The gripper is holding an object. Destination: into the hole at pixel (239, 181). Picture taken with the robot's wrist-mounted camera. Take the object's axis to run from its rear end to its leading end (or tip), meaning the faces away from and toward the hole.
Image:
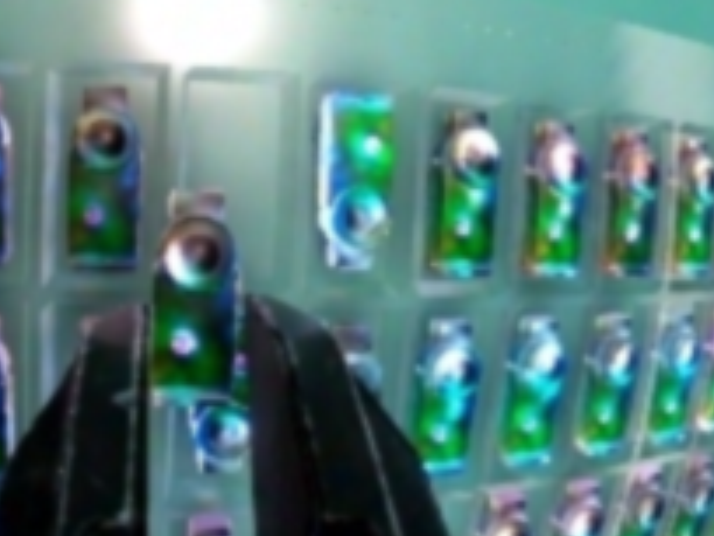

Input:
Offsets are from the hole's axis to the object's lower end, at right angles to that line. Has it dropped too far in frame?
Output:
Yes
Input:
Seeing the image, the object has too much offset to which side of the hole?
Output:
The left
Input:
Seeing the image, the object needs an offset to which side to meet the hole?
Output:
The right
